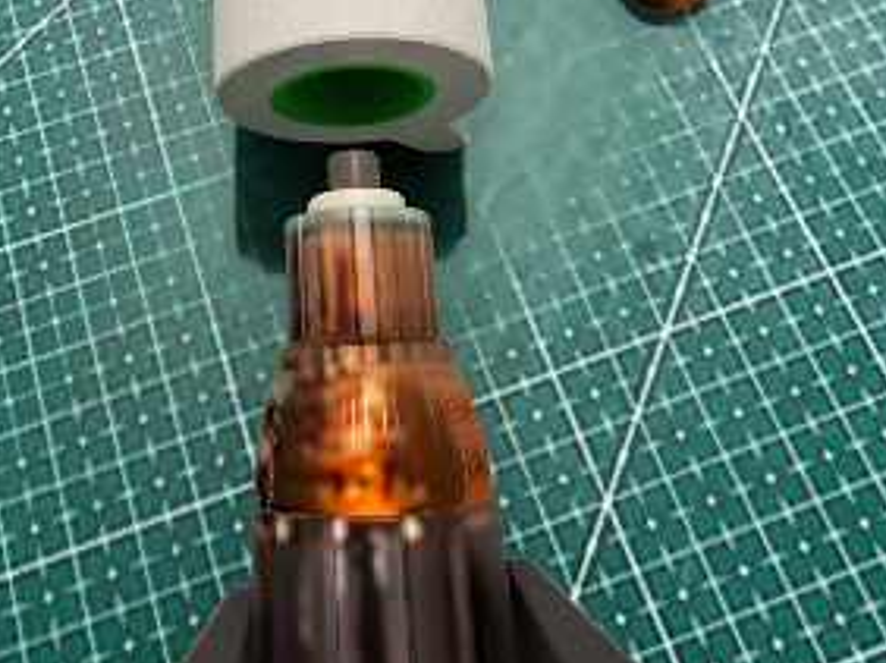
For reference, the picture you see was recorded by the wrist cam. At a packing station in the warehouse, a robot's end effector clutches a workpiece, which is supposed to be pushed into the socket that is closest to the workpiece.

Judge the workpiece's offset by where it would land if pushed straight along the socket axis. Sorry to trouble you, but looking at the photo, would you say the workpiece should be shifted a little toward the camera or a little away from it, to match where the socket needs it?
away
